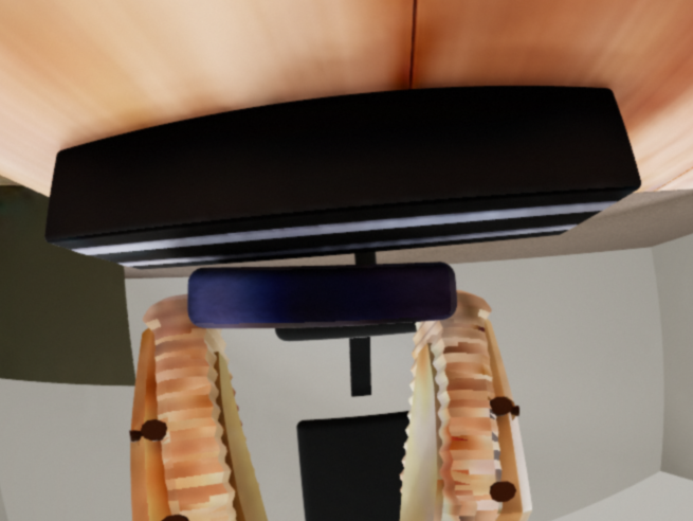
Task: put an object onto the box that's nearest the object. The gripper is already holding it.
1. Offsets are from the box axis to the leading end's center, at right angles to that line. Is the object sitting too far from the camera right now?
Yes
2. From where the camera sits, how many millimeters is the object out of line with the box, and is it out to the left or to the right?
5 mm, to the left
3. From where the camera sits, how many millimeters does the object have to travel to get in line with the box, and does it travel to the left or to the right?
5 mm, to the right
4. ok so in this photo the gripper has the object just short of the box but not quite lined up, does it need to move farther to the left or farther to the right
farther to the right
